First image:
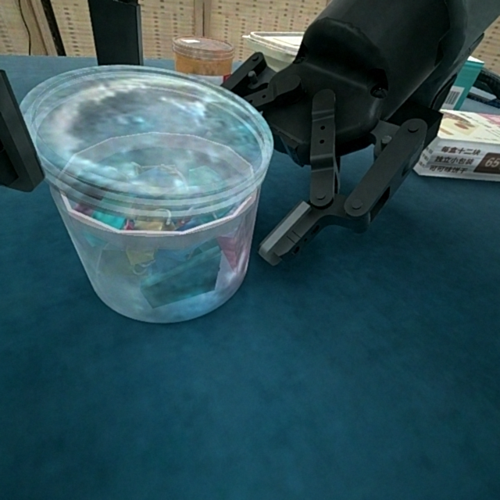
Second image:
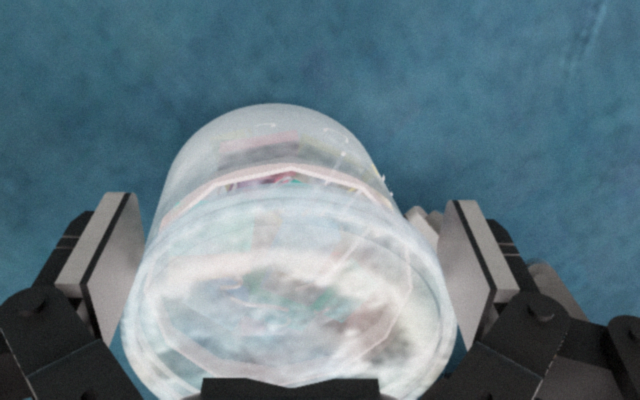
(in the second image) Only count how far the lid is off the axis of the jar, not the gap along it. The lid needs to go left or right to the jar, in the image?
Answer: Left
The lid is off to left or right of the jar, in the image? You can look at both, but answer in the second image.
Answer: Right
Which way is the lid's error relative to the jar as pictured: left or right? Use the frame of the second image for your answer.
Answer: Right
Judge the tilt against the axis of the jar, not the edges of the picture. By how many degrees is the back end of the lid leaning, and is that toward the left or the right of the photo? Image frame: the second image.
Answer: 6.0°, toward the left.
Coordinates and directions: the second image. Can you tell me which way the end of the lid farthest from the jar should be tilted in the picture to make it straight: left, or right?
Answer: Right
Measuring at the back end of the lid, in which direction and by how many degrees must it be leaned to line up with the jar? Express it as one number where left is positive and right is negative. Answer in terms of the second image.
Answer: -6.0°
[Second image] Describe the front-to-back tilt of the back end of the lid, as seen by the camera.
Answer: Leaning away from the camera
